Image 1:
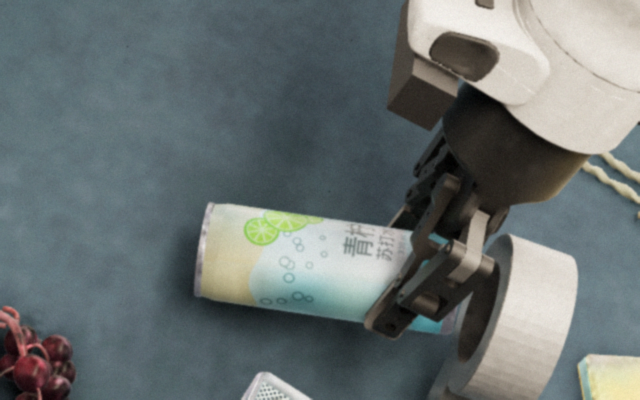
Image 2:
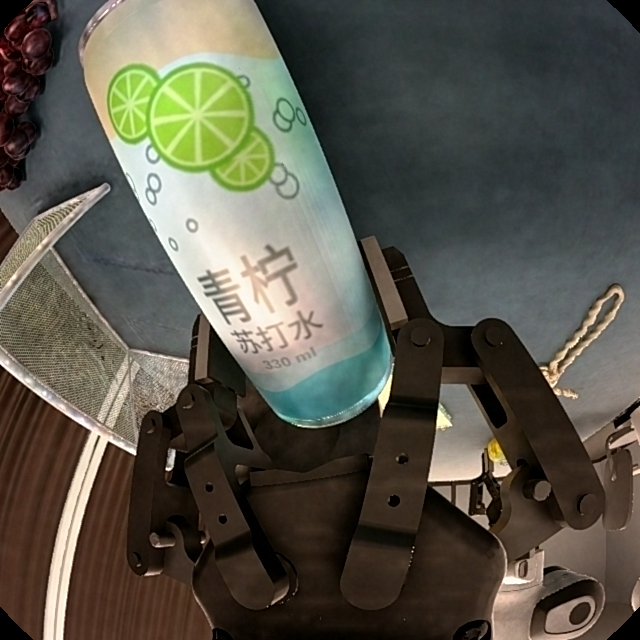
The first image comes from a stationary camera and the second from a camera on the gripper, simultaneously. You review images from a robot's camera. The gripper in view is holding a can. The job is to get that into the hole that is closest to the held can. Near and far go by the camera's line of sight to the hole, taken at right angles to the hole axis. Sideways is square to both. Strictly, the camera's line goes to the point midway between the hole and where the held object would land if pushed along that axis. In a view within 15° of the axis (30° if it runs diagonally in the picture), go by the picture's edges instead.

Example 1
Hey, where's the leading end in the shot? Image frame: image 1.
(457, 287)

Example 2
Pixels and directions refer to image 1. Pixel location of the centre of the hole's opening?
(478, 312)

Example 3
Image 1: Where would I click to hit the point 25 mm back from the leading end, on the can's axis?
(413, 280)

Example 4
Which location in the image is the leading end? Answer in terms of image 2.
(329, 374)

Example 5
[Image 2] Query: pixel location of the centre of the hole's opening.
(277, 424)

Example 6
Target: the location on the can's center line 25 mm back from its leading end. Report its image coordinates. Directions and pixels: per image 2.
(306, 330)

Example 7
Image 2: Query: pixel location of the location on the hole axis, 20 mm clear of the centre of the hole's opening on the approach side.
(255, 406)

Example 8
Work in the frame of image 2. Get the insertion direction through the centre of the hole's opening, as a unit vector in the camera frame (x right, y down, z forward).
[0.33, 0.63, 0.70]

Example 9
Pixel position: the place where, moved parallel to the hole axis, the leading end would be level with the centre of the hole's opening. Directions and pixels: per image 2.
(335, 384)

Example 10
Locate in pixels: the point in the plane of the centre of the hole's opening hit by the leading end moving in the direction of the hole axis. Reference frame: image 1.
(472, 292)

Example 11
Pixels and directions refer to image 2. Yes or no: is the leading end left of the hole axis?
No

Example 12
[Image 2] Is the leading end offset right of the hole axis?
Yes

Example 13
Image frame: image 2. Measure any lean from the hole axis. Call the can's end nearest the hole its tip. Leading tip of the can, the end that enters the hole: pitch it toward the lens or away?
Away

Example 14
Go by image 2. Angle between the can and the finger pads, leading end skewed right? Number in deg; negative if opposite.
1
